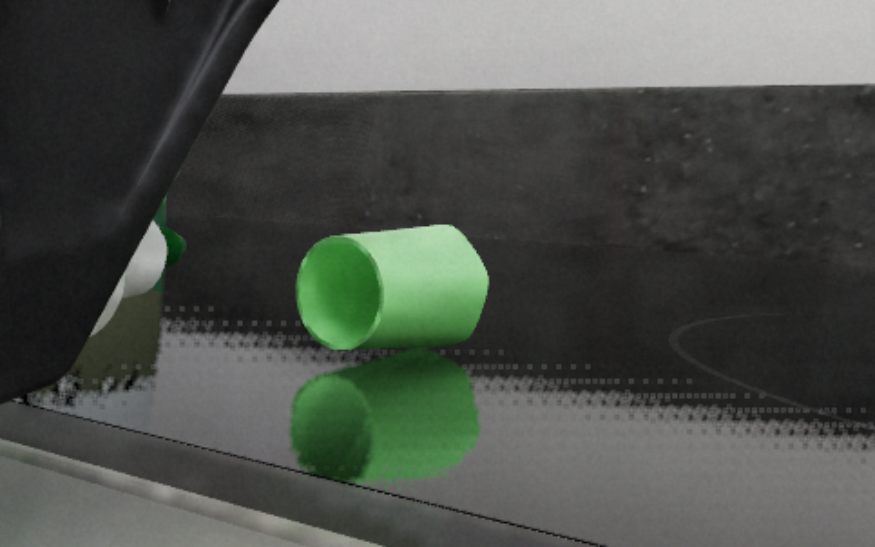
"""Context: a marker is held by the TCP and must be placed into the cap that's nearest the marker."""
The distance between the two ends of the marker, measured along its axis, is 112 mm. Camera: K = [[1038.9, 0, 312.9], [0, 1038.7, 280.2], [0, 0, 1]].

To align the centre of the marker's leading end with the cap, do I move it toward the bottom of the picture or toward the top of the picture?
down

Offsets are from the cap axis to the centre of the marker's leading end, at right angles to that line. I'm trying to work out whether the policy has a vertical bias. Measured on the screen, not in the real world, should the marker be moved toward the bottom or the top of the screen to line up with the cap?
Bottom

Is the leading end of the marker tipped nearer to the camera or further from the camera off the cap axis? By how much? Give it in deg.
further, 12.0 deg

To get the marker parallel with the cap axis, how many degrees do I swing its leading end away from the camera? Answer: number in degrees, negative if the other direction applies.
-12.0

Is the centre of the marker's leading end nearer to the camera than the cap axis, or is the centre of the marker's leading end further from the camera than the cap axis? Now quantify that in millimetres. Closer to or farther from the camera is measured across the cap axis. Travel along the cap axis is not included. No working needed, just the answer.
nearer, 3.0 mm

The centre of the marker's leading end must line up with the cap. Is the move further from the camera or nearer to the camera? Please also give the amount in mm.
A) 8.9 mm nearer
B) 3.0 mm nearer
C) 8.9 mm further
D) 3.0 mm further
D
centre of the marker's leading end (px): [181, 245]
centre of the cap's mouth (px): [338, 293]
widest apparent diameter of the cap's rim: 105 px
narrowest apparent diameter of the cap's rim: 80 px
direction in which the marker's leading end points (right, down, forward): [0.48, -0.10, 0.87]
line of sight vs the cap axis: 39.8 deg
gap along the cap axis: 30.6 mm
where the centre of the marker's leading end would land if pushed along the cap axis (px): [353, 243]
